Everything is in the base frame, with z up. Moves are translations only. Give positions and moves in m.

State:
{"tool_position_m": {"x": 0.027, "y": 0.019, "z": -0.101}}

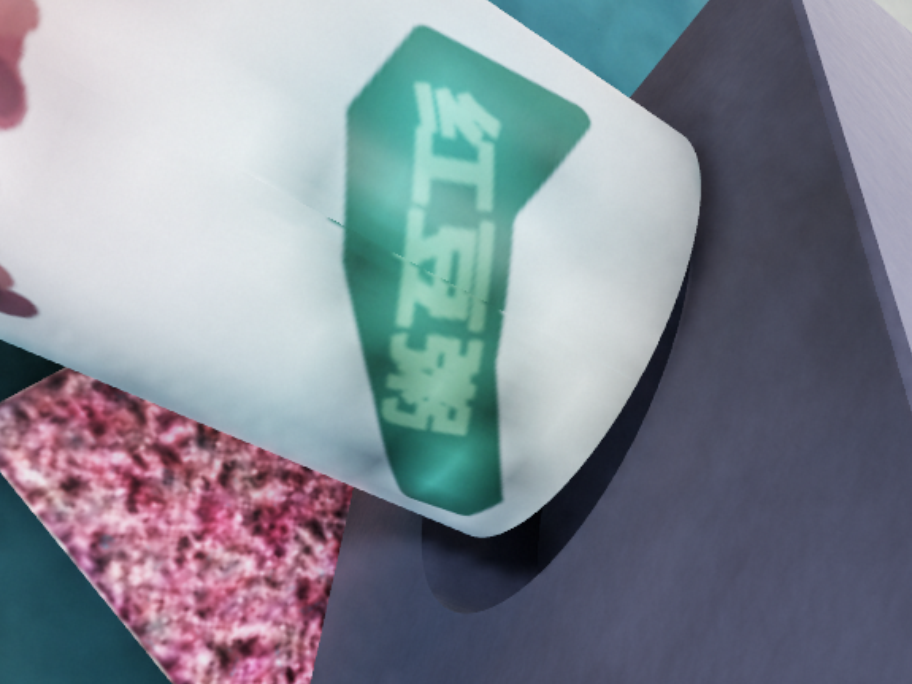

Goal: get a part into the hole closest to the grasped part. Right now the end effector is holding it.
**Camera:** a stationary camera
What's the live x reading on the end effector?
0.027 m
